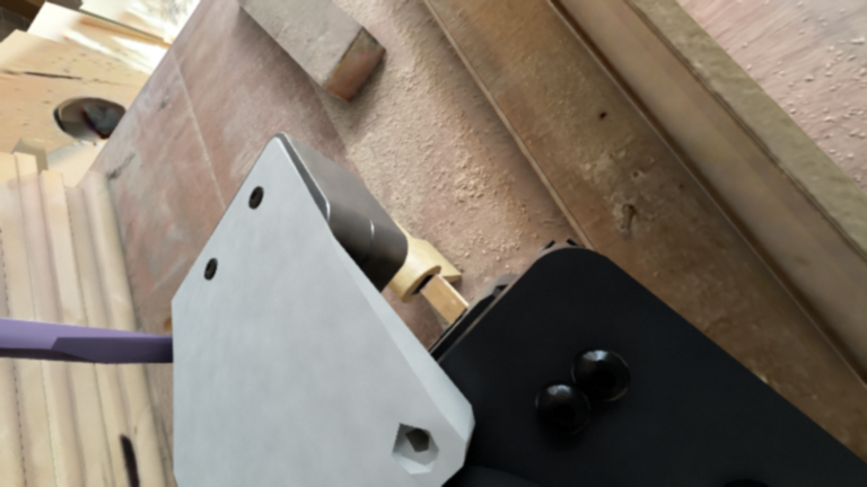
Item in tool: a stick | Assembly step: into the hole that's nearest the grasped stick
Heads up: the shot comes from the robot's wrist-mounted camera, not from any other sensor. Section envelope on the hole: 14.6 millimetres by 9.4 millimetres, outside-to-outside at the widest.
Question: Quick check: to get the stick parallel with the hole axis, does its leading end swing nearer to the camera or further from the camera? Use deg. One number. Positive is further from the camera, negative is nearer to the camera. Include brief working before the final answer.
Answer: If it were straight, the stick would be seen about 75° from end-on
It's seen about 75° from end-on
Its tail end leans 75 - 75 = 0°
So: 0

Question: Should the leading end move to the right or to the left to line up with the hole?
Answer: Left

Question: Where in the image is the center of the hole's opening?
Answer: (422, 284)

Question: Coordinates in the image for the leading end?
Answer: (429, 282)

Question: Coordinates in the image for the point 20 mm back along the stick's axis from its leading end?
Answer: (457, 311)

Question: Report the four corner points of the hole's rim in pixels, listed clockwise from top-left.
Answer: (427, 275), (434, 274), (418, 293), (410, 295)

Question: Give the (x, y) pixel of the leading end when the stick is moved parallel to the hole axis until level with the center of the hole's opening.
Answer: (423, 276)
